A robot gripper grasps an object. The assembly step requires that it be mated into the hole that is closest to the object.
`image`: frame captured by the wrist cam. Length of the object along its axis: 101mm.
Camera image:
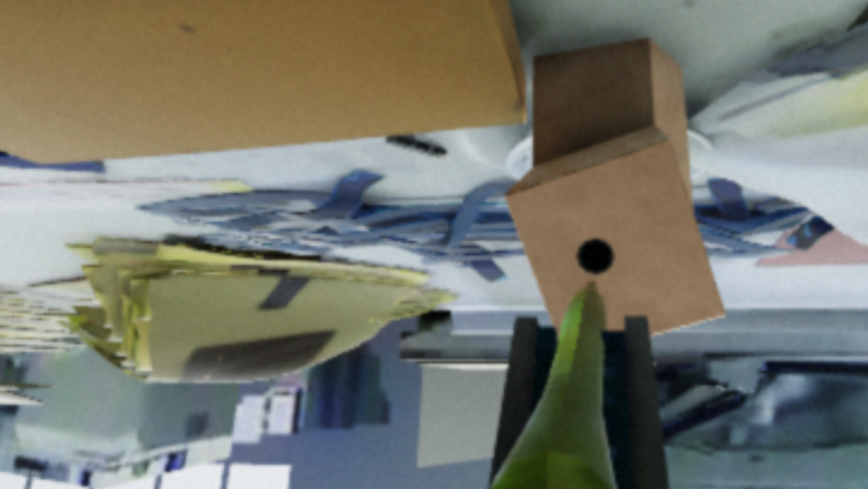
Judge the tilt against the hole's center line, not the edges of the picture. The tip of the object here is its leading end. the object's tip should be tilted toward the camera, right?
yes
